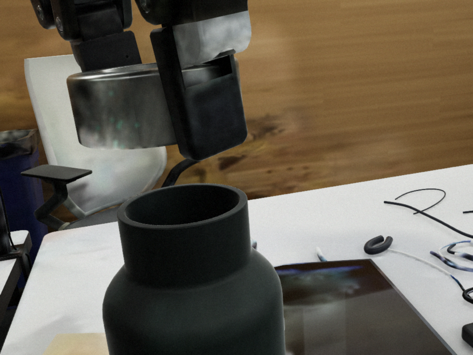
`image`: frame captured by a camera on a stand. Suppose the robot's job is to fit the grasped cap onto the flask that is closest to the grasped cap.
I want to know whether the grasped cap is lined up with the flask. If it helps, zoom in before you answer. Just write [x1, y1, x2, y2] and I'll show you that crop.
[30, 20, 310, 300]
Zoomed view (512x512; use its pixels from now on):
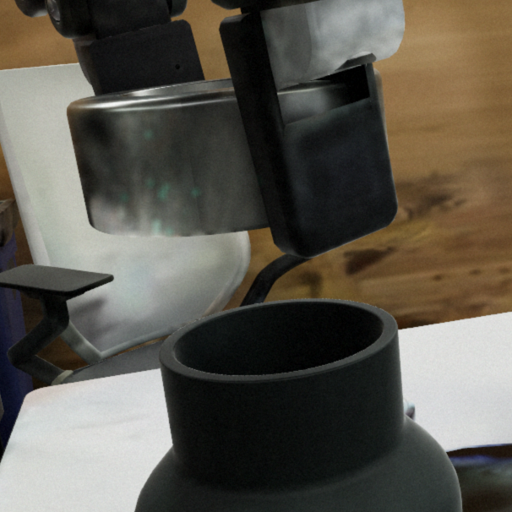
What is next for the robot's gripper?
Shift the grasped cap 3.7 mm to the right and 3.6 mm away from the viewer. Then push it straight on.
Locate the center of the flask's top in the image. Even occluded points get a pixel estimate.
(279, 333)
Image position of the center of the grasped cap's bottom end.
(244, 200)
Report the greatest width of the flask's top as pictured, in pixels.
242
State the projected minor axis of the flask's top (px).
79
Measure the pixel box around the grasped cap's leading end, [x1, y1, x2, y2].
[89, 172, 390, 239]
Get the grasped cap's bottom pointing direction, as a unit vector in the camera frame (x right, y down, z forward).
[0.10, 0.95, 0.29]
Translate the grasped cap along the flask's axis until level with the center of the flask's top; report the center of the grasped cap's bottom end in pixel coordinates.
(261, 341)
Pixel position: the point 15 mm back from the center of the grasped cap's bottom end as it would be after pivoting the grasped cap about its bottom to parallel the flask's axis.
(234, 120)
